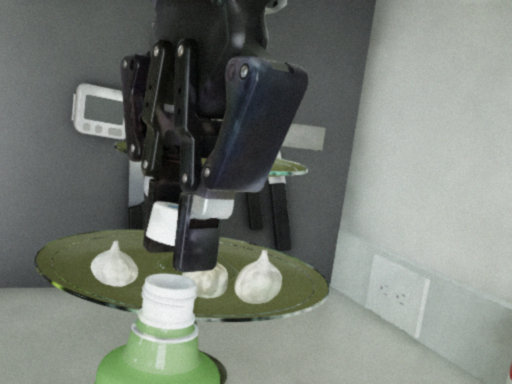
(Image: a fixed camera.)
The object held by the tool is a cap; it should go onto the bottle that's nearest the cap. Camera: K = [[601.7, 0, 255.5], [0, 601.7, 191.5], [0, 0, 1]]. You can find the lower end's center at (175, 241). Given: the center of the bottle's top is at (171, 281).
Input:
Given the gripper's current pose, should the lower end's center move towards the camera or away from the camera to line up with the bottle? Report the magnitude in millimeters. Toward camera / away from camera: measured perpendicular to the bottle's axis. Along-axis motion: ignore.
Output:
0.1 mm away
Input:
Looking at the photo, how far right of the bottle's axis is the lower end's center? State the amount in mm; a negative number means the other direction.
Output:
-0.1
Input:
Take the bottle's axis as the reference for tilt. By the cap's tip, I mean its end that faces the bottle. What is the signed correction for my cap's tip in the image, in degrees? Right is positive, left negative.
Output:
6°
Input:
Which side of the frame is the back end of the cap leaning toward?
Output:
Right
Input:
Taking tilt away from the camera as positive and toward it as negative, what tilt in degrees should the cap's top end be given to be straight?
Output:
-4°
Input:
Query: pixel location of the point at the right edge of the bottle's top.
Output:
(196, 283)
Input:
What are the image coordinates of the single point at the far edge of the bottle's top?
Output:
(171, 273)
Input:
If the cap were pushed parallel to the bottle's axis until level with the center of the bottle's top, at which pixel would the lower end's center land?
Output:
(170, 281)
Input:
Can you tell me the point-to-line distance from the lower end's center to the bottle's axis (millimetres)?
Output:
0.2
